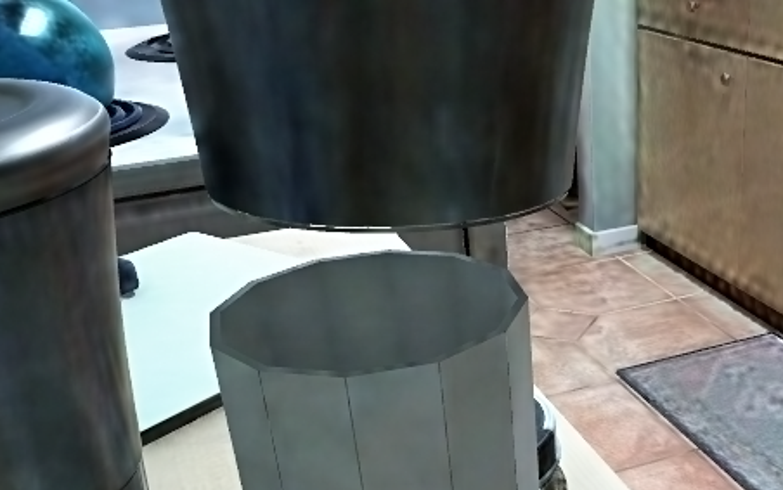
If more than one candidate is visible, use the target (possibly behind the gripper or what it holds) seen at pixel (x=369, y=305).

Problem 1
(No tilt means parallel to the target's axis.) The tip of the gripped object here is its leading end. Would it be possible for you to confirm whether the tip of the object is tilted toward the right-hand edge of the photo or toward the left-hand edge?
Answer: It is tilted toward the left-hand edge.
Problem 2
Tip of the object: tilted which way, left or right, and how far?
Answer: 4° to the left
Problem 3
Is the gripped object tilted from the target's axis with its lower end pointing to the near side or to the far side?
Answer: near side
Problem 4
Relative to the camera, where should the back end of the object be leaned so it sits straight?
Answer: Toward the camera
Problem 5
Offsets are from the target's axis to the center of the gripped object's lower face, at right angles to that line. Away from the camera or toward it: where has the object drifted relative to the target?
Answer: Away from it
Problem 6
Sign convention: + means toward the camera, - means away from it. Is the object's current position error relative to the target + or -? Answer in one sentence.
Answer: The error is -.
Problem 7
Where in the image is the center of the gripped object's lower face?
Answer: (394, 184)
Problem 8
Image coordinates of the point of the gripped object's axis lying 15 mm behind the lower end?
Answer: (387, 68)
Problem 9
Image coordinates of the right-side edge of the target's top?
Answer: (525, 287)
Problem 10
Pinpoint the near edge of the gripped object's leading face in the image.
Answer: (404, 234)
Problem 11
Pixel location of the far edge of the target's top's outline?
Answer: (364, 251)
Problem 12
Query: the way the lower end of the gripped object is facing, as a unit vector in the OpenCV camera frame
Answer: [-0.02, 0.90, 0.44]
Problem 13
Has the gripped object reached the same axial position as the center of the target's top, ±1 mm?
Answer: no
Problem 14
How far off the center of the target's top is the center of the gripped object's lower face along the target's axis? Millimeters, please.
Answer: 14 mm
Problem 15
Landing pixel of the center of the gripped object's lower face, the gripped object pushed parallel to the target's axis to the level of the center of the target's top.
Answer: (405, 281)
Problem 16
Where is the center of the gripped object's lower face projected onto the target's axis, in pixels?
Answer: (355, 204)
